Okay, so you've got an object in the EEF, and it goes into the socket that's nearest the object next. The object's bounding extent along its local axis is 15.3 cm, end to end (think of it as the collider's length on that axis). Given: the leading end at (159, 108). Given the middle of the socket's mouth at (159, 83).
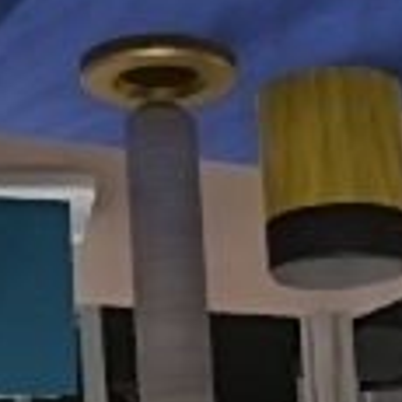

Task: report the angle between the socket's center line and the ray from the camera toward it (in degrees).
70°

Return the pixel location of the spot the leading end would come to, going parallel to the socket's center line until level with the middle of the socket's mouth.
(158, 91)

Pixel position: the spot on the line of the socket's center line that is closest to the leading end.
(160, 100)

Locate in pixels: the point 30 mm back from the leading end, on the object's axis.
(175, 374)

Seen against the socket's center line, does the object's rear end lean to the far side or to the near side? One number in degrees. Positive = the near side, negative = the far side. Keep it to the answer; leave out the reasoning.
7

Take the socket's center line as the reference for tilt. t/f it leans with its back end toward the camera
true
